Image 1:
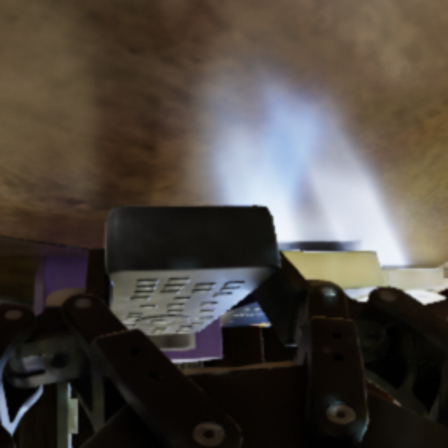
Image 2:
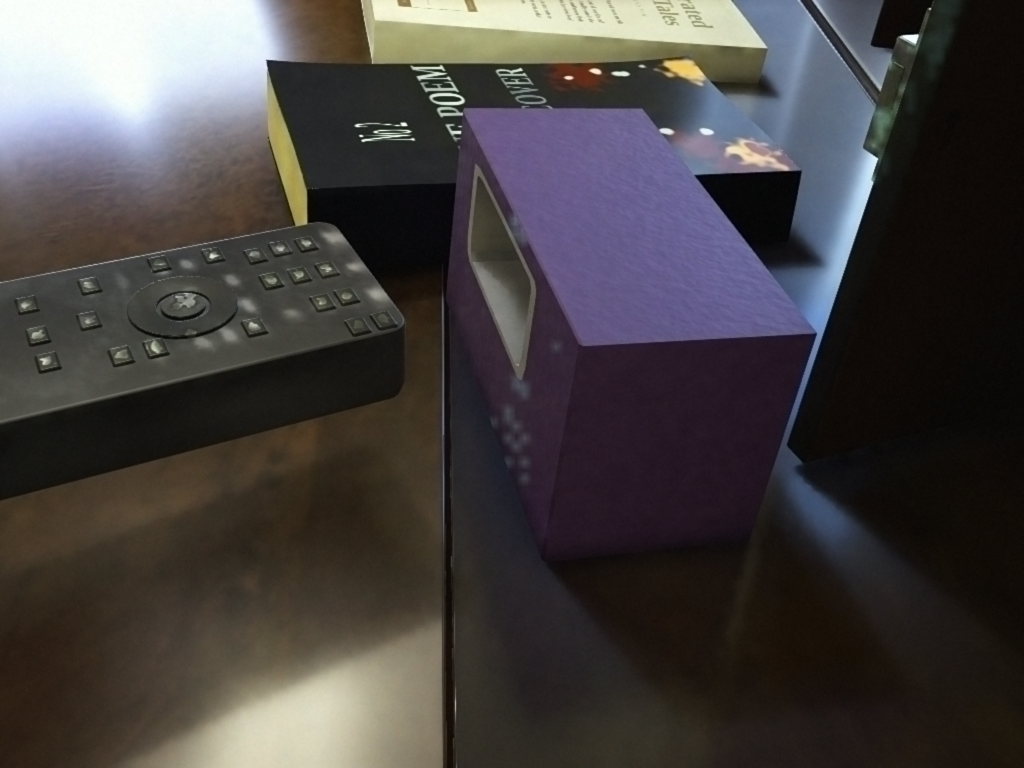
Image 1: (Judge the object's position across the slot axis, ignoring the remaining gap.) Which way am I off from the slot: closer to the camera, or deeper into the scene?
Closer to the camera.
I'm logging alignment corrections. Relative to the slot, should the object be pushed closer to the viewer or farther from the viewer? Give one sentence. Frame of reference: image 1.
It should be pushed farther from the viewer.
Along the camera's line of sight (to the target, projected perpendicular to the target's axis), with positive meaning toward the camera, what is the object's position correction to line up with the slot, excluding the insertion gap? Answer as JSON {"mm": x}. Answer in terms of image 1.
{"mm": -11.1}
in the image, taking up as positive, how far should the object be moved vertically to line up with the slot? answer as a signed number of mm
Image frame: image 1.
-6.1 mm
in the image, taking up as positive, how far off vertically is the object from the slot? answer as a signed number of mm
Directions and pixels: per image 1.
+6.1 mm
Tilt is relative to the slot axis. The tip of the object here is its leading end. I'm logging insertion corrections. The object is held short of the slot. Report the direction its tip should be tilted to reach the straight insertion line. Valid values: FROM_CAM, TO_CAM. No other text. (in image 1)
TO_CAM
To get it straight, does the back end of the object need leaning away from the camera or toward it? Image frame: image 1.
Away from the camera
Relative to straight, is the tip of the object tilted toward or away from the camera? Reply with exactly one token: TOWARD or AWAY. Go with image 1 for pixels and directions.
AWAY
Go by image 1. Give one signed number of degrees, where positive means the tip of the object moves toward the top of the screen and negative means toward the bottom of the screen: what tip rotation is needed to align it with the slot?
7
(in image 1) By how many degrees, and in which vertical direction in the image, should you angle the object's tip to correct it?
7° up
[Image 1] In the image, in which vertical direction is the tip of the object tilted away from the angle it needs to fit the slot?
Down
